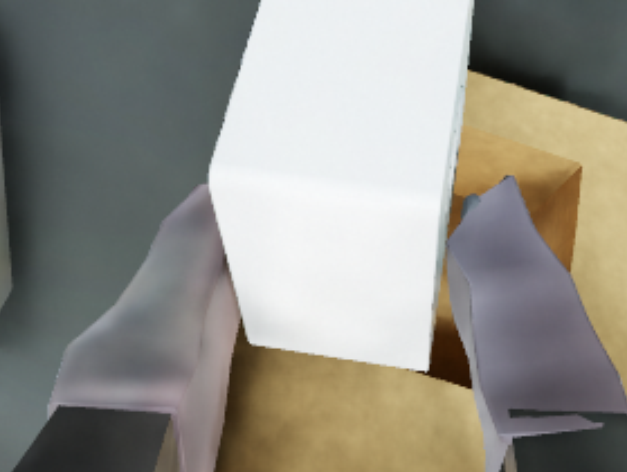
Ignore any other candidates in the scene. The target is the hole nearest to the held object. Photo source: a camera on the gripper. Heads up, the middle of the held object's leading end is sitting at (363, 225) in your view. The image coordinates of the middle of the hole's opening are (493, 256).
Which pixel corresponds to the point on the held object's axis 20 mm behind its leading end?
(360, 136)
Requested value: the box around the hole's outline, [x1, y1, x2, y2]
[387, 117, 585, 414]
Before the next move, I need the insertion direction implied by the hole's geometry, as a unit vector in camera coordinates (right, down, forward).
[-0.22, 0.47, 0.85]
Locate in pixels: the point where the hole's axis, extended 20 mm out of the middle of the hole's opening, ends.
(548, 203)
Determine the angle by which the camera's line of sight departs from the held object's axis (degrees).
30
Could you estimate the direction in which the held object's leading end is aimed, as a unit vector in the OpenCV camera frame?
[0.03, 0.61, 0.79]
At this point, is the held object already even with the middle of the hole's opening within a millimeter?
No
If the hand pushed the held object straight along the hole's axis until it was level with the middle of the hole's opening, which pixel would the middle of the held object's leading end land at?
(347, 250)
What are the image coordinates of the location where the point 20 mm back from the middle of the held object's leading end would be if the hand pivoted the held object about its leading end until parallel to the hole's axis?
(405, 162)
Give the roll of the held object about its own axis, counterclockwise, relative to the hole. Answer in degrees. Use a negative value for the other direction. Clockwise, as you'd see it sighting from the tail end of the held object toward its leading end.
3
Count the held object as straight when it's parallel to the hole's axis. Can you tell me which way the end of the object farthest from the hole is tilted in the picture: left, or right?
Left
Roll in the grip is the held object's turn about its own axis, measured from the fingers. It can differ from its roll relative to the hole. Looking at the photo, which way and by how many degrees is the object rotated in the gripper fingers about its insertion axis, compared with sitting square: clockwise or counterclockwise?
clockwise, 8°
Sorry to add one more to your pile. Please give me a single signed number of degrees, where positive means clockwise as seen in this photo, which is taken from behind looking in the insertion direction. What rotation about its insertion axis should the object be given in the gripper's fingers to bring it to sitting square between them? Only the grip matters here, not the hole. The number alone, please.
-8
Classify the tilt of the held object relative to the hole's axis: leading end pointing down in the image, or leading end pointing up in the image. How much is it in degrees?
9° down
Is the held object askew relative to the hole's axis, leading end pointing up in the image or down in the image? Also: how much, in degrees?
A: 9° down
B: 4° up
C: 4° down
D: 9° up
A
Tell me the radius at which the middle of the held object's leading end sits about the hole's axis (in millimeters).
21.0
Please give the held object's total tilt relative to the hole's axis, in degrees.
17
